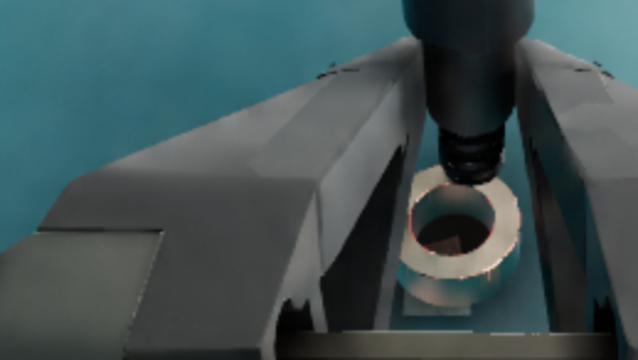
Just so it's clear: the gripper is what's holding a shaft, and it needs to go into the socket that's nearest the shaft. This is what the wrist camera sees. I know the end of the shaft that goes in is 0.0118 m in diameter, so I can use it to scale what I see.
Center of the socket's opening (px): (452, 219)
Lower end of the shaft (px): (472, 164)
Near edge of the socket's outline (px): (454, 255)
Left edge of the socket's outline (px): (409, 221)
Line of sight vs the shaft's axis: 35 degrees
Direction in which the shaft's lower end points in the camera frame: [-0.03, 0.62, 0.78]
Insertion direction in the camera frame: [-0.01, 0.63, 0.77]
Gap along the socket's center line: 6 mm
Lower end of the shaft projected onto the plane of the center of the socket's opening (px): (473, 182)
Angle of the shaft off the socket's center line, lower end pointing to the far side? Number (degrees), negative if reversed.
1
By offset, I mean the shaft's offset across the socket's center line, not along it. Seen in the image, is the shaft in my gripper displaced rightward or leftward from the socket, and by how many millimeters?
Rightward, 4 mm
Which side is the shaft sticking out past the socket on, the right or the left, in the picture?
right
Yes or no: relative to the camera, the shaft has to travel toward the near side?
Yes
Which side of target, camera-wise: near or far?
Far.
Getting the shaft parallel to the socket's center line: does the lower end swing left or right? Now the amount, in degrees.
1 degree right
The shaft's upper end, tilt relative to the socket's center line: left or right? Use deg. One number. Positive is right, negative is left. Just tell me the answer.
1
